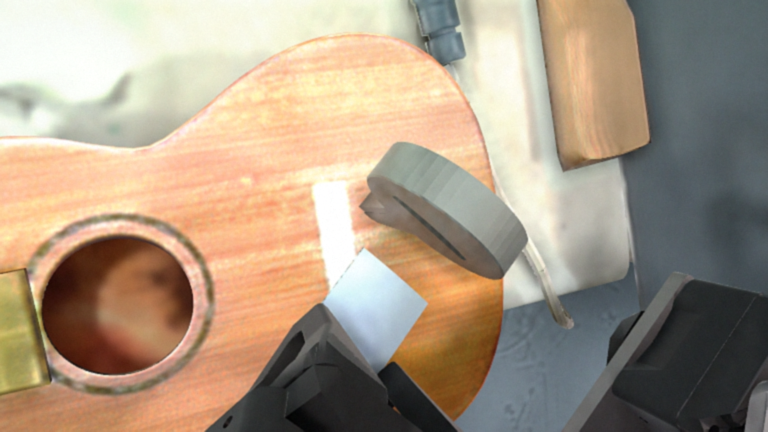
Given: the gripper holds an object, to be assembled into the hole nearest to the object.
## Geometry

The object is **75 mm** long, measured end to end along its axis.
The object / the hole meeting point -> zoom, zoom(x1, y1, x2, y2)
zoom(280, 170, 490, 380)
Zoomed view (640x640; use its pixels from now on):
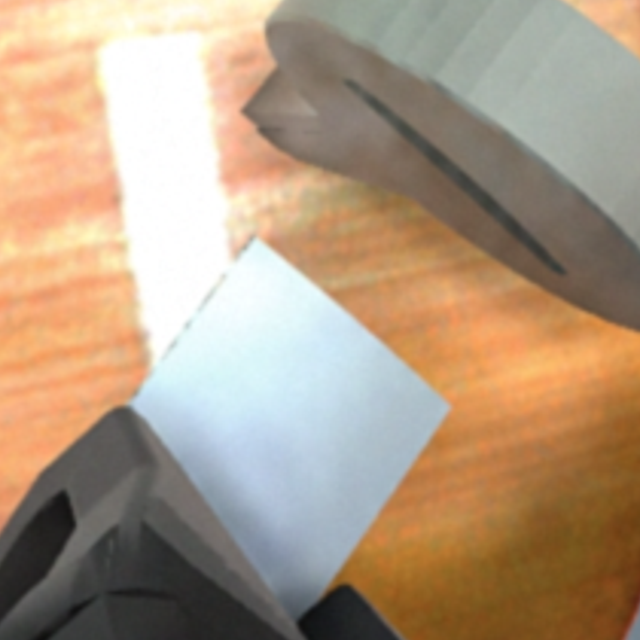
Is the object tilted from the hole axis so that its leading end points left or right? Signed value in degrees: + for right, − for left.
-0.9
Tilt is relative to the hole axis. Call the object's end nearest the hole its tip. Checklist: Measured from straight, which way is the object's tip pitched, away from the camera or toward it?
The tip is pitched 4.2° away from the camera.
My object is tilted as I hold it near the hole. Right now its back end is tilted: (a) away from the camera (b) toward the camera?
b
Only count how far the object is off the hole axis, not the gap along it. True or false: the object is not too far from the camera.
False
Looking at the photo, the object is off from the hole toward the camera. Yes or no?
No
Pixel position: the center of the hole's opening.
(463, 181)
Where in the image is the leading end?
(355, 323)
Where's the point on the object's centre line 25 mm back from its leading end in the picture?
(233, 492)
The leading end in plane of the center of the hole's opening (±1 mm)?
No
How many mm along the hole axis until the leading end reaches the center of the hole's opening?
21 mm
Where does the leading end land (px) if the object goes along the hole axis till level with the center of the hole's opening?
(456, 189)
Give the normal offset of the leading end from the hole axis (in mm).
6 mm
